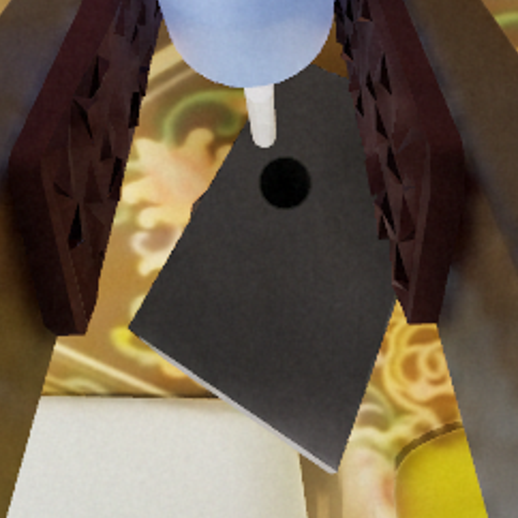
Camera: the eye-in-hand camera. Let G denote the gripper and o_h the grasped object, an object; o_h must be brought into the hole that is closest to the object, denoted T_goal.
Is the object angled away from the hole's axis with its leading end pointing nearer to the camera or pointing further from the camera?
further

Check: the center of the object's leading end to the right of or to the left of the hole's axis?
left

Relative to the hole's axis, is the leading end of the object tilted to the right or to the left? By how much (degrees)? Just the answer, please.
0 deg

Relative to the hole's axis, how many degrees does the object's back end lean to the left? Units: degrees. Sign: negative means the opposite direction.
0
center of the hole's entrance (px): (285, 182)
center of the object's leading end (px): (264, 135)
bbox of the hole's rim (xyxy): [260, 158, 309, 208]
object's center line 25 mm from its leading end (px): (259, 94)
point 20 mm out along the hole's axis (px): (282, 147)
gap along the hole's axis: 27.7 mm
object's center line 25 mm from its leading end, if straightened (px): (256, 73)
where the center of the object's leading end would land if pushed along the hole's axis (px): (270, 185)
